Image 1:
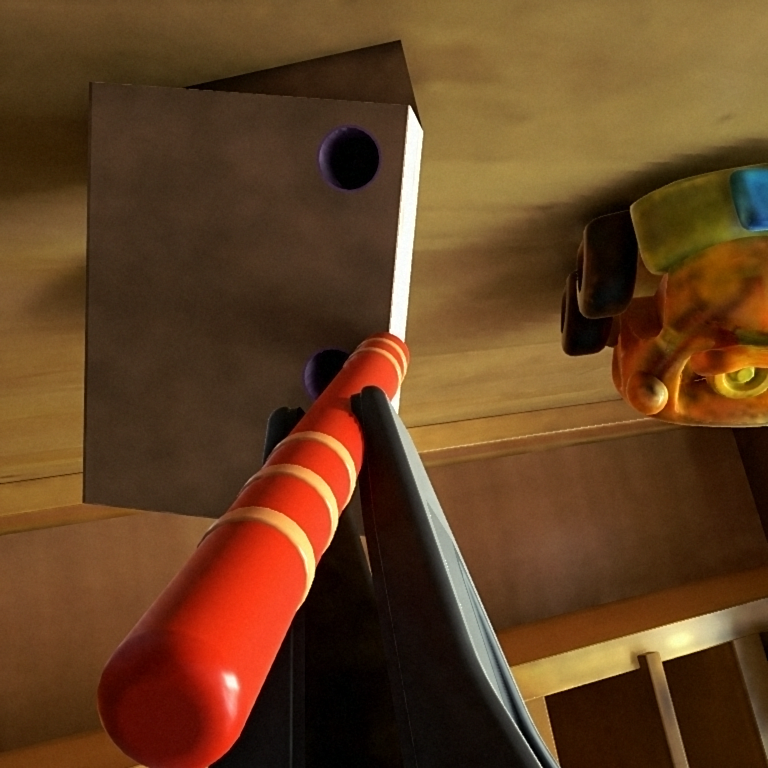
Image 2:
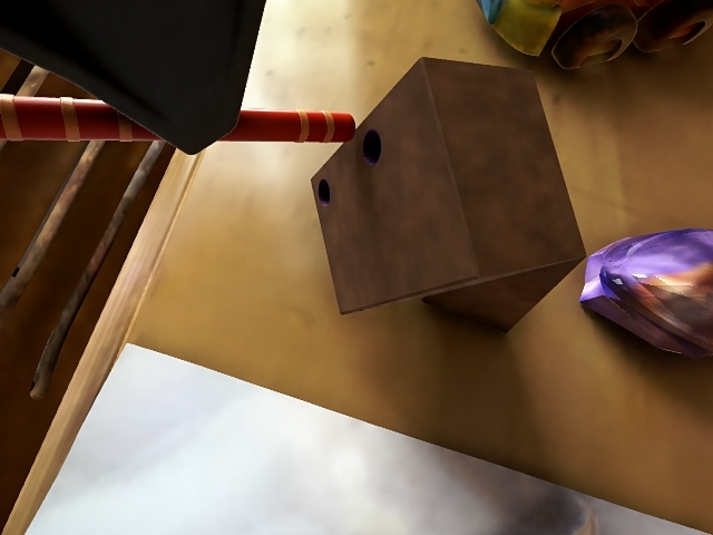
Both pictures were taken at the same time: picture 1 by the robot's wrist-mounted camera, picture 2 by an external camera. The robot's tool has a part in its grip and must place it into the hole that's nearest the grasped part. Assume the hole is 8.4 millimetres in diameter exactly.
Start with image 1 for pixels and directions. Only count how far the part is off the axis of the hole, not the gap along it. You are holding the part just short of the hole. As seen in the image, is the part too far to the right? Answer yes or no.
Yes
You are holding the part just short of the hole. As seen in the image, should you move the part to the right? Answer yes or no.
No
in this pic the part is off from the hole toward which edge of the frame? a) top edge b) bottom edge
a
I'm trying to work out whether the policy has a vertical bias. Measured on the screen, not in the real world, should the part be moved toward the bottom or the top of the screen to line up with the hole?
Bottom
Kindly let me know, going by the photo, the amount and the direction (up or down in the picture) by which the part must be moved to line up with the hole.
Down, 4 mm
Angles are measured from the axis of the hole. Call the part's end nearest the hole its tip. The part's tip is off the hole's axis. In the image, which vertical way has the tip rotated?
Up
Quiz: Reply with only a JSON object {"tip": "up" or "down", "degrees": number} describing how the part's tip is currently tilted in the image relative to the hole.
{"tip": "up", "degrees": 3}
